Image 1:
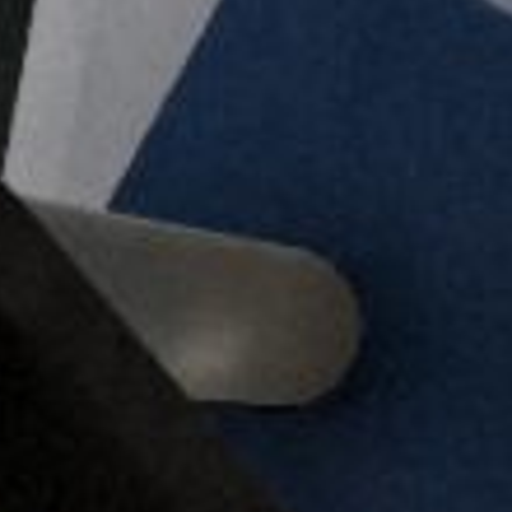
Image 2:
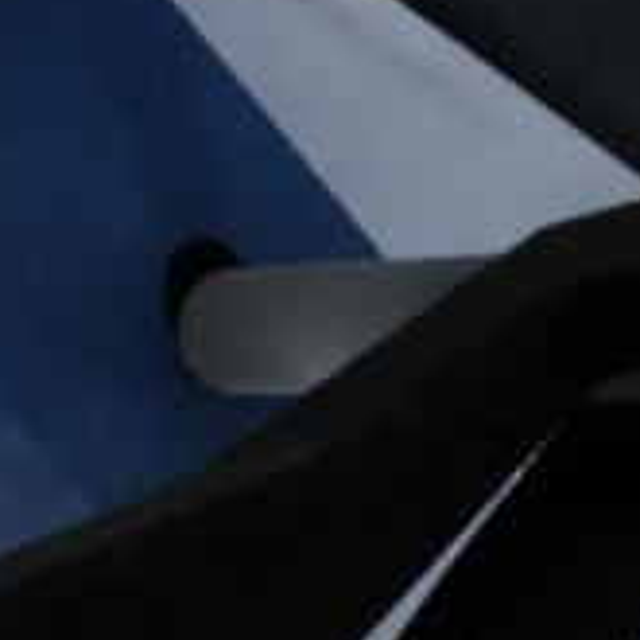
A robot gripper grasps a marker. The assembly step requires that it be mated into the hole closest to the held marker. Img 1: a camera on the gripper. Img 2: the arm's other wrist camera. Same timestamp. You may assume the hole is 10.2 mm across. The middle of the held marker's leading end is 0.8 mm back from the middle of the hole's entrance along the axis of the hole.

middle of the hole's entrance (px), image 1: x=275, y=331
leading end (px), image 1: x=297, y=328
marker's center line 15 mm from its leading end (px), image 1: x=147, y=307
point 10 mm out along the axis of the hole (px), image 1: x=159, y=304
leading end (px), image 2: x=220, y=331
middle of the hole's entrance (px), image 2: x=211, y=301
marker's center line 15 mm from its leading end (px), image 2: x=362, y=327
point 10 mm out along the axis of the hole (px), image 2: x=310, y=279
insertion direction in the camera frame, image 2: [-0.71, 0.12, 0.69]
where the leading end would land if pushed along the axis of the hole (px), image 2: x=213, y=332
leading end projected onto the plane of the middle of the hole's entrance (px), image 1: x=306, y=330
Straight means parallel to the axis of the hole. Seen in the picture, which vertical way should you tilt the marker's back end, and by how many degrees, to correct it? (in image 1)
Up, 3°
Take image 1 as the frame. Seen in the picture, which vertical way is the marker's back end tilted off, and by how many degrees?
Down, 3°
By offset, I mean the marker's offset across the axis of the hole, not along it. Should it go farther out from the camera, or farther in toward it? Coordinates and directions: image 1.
Farther out from the camera, 2.3 mm.
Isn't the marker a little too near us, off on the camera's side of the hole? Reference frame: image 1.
Yes
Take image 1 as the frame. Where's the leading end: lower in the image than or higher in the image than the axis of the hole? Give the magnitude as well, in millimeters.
higher, 0.5 mm
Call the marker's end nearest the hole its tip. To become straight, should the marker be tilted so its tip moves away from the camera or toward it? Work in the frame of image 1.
It should be tilted so its tip moves toward the camera.
